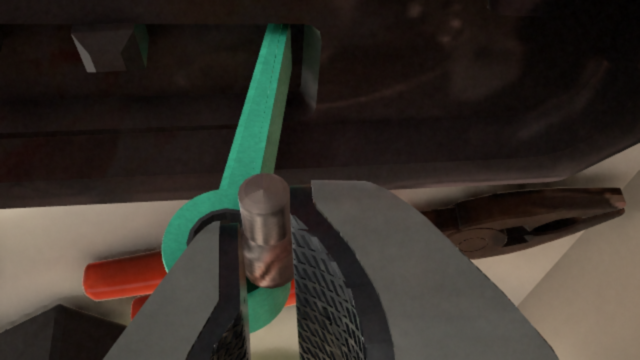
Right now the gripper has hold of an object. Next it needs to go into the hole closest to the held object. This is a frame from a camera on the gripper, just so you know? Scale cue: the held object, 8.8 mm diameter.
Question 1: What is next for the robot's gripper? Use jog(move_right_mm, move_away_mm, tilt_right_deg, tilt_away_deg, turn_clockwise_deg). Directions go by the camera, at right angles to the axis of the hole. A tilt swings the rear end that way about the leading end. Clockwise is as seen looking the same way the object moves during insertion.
jog(-6.7, 6.7, 0, -6, 0)
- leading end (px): [272, 267]
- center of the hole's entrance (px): [225, 241]
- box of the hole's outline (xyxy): [190, 211, 259, 272]
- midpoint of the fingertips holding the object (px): [267, 217]
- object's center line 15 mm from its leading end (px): [265, 212]
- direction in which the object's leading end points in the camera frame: [0.00, 0.63, 0.78]
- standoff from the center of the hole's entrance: 0.8 mm
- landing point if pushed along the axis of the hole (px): [272, 269]
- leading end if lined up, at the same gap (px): [224, 238]
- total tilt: 5.6°
